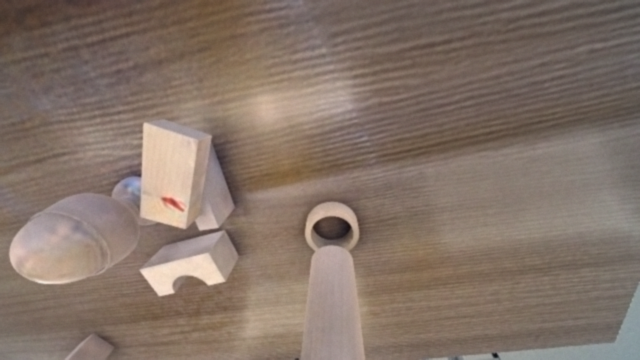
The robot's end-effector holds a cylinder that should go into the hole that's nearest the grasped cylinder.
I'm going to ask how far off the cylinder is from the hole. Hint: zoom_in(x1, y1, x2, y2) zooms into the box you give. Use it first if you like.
zoom_in(210, 130, 440, 360)
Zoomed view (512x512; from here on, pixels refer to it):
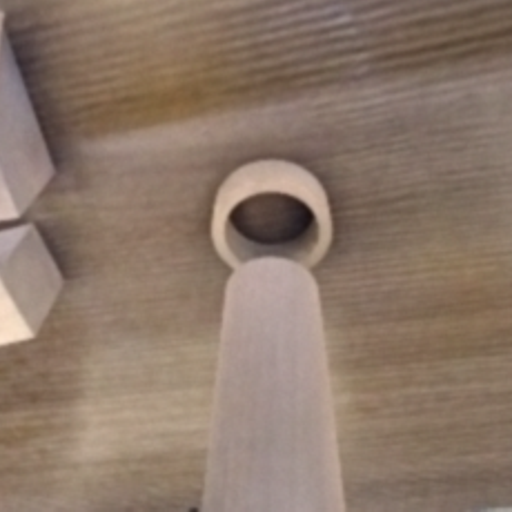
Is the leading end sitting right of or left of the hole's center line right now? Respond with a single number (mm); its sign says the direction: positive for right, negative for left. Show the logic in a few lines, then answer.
Leading end at x=271, y=293, hole at x=271, y=232
Gap along the axis ≈ 14.7 mm
Pushed straight in, it lands at x=271, y=264
Its miss has a component of 0.6 px left
Scale that way ≈ 2.85 px/mm
Offset = 0.6 / 2.85 = 0.2 mm
Final answer: -0.2
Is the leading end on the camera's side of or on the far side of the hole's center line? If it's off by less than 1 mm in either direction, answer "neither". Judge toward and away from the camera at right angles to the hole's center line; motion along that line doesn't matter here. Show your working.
Leading end at x=271, y=293, hole at x=271, y=232
Gap along the axis ≈ 14.7 mm
Pushed straight in, it lands at x=271, y=264
Its miss has a component of 31.7 px away from the camera
Scale that way ≈ 2.34 px/mm
Offset = 31.7 / 2.34 = 13.5 mm
Final answer: Far side
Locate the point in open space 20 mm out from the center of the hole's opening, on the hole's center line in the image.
x=272, y=271
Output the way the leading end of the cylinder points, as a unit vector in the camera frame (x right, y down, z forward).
[0.05, -0.40, 0.92]
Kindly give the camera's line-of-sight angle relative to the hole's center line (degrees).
36
